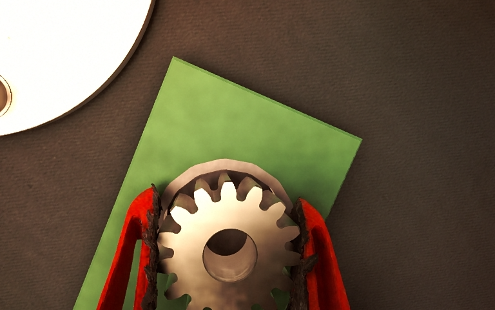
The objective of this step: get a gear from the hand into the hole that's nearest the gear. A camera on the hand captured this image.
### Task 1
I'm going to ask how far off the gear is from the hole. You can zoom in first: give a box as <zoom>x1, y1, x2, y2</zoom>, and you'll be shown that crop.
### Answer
<zoom>120, 100, 330, 310</zoom>
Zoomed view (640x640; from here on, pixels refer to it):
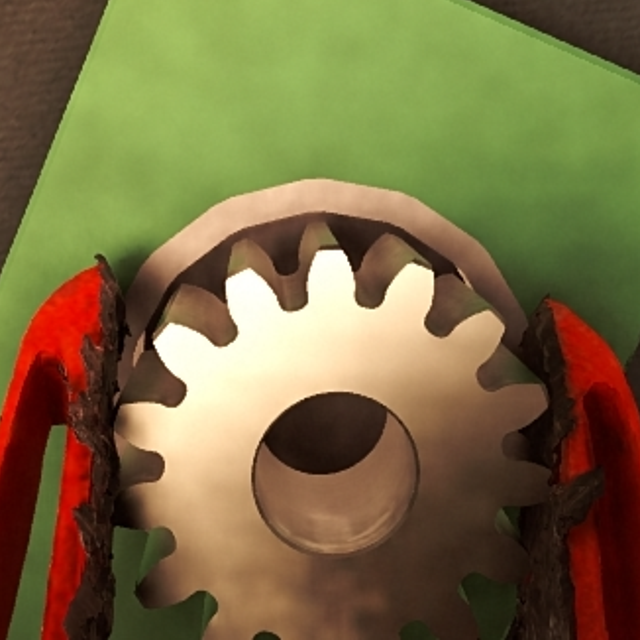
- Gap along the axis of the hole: 3 mm
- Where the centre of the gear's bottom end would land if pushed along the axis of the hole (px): (320,400)

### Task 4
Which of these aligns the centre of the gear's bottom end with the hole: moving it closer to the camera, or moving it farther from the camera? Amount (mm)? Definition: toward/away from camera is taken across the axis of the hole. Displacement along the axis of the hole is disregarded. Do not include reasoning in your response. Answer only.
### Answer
0 mm

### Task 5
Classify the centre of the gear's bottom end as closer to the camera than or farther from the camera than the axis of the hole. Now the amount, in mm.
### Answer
0 mm
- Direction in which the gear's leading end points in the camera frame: [-0.11, -0.04, 0.99]
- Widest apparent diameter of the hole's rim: 377 px
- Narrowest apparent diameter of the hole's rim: 359 px
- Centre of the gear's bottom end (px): (321,408)
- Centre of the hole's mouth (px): (320,398)

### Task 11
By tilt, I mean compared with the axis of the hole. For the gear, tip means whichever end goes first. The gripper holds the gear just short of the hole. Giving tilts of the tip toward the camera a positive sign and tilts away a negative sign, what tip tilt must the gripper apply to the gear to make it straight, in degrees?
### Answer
+6°

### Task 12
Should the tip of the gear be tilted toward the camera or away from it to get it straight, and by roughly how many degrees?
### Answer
Toward the camera, 6°
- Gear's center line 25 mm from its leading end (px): (336,474)
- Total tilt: 6°
